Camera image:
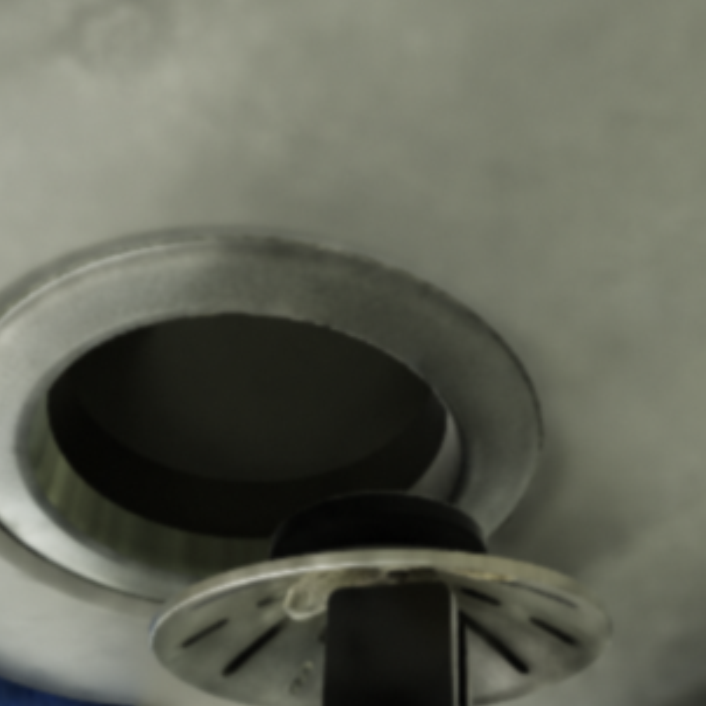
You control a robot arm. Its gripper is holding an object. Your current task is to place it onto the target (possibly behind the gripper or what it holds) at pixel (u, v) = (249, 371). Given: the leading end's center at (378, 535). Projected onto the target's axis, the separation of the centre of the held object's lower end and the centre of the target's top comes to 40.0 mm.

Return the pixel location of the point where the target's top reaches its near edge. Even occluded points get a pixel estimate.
(237, 213)
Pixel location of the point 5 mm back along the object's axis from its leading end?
(378, 558)
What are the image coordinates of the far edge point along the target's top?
(260, 481)
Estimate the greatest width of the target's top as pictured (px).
373 px
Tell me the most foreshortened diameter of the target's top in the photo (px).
265 px
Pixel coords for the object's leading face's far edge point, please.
(372, 576)
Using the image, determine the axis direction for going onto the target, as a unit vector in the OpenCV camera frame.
[-0.08, -0.84, 0.53]
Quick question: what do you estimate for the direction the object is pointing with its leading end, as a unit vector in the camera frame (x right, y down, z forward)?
[-0.04, -0.87, 0.50]
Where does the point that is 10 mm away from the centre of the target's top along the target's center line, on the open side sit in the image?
(247, 405)
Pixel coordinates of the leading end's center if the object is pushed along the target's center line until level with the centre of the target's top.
(366, 384)
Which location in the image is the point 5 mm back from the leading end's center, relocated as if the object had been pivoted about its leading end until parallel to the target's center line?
(379, 558)
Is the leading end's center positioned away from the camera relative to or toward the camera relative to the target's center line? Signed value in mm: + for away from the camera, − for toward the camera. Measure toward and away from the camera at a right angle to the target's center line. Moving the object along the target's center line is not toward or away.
5
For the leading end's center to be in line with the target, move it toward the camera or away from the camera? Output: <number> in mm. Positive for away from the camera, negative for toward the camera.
-5
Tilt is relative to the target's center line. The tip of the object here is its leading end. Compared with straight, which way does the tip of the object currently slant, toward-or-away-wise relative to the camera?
Toward the camera
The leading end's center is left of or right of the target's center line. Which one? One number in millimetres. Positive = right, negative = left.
26
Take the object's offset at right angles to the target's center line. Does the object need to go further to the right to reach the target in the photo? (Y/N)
N
